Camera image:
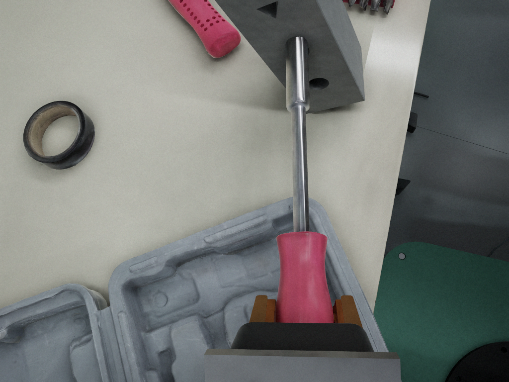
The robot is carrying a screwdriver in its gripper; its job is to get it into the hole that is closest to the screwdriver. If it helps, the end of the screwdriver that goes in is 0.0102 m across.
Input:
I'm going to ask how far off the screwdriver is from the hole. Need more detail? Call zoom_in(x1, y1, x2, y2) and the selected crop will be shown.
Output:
zoom_in(250, 10, 360, 120)
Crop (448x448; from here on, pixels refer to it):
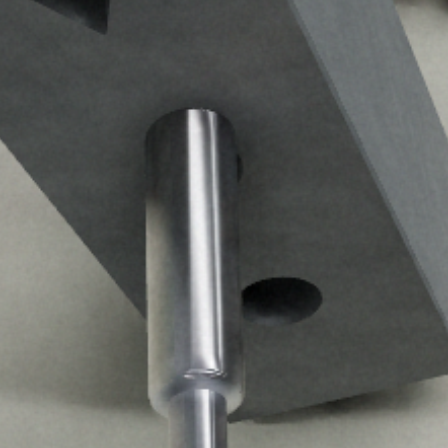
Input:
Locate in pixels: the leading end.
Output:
(190, 136)
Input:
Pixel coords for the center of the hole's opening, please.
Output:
(193, 171)
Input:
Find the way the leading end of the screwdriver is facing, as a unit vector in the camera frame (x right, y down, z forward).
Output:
[0.01, -0.95, 0.30]
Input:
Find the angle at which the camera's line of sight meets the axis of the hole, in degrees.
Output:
53
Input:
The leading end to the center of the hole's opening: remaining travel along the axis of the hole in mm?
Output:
0.2 mm
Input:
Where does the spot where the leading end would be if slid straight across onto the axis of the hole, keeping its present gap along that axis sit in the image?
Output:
(193, 173)
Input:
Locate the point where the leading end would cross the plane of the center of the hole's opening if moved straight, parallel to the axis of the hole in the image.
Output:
(190, 135)
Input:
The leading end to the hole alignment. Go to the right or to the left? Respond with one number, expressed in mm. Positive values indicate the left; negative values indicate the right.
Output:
-0.4
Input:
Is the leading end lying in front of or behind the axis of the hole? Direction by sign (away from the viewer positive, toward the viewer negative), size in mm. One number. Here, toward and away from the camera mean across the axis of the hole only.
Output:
-6.3
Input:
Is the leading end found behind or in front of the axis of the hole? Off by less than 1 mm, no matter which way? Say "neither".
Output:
In front
